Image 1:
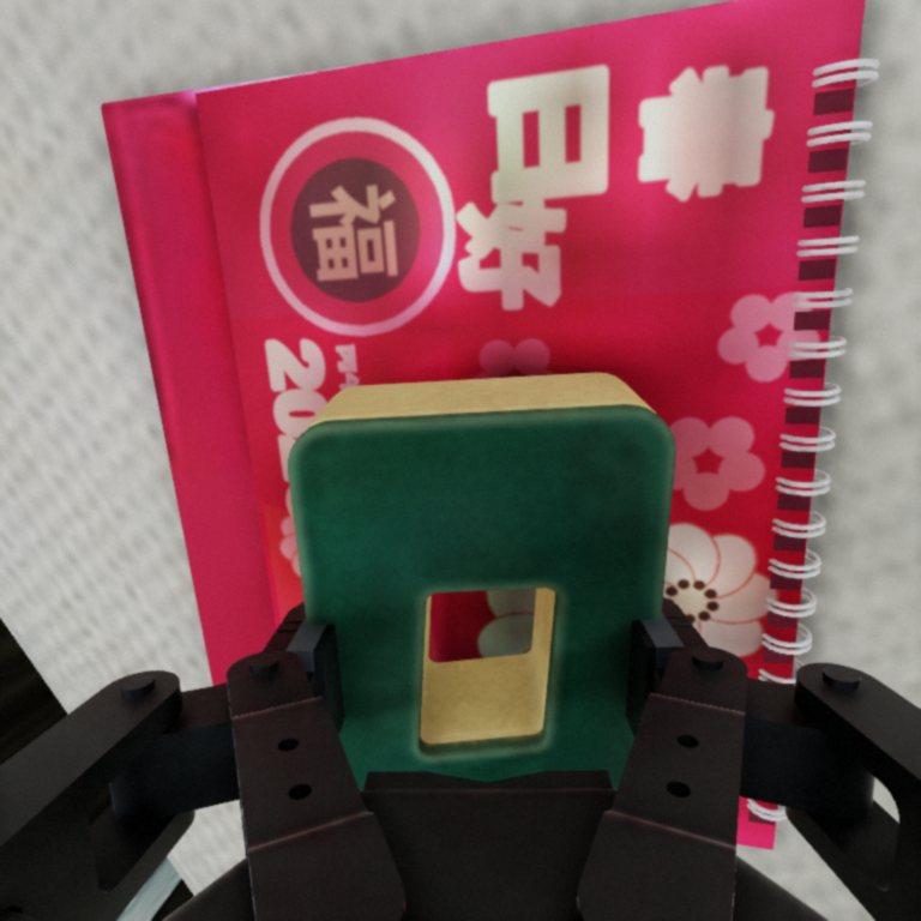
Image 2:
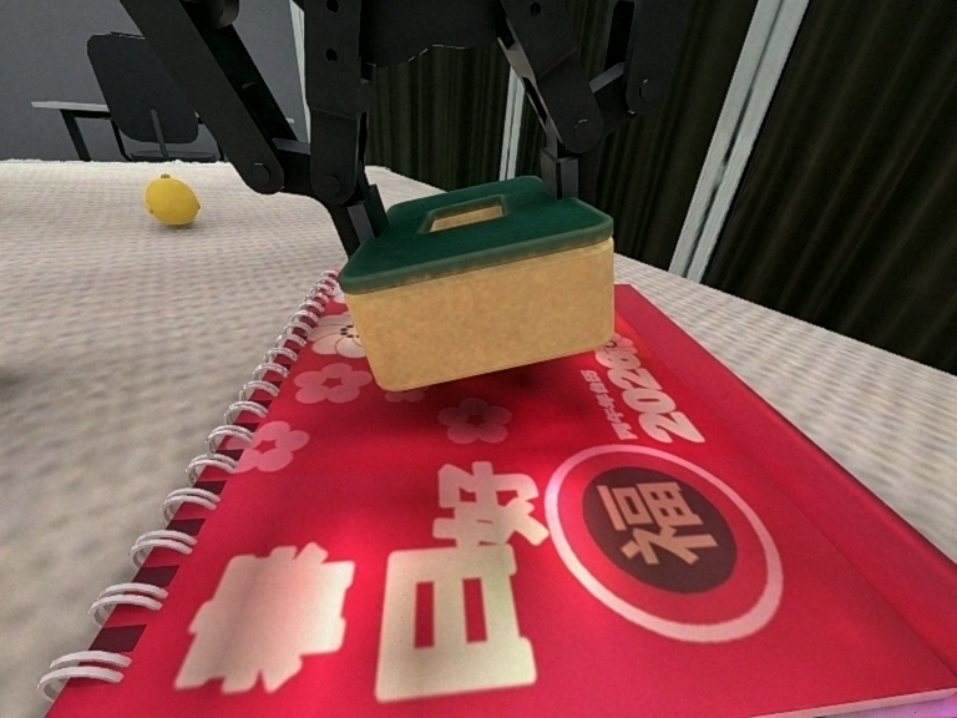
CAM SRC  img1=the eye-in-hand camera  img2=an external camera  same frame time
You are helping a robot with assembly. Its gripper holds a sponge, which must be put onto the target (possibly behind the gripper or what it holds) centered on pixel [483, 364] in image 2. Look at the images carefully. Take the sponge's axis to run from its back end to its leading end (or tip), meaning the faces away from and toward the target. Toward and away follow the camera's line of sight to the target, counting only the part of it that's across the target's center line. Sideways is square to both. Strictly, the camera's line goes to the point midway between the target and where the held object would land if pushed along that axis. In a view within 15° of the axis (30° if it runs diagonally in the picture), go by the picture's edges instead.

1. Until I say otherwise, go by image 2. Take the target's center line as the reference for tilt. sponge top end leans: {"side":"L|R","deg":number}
{"side":"L","deg":14}
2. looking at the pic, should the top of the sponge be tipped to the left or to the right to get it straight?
right
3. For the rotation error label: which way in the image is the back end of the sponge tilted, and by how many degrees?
Left, 14°
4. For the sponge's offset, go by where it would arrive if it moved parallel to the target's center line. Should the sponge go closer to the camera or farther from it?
Closer
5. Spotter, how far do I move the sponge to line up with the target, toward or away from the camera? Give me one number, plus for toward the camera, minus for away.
+20 mm
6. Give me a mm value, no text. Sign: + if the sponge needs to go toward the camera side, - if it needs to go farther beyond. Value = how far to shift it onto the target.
20
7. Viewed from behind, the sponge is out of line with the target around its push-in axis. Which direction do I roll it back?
Counterclockwise
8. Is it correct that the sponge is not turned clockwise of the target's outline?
No
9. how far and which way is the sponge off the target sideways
3 mm left
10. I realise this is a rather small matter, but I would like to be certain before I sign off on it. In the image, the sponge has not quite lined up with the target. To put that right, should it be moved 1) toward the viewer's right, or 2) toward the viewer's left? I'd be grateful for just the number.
1
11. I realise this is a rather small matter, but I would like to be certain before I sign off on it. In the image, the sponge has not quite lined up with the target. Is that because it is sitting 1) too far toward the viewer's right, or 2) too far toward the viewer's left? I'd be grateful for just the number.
2
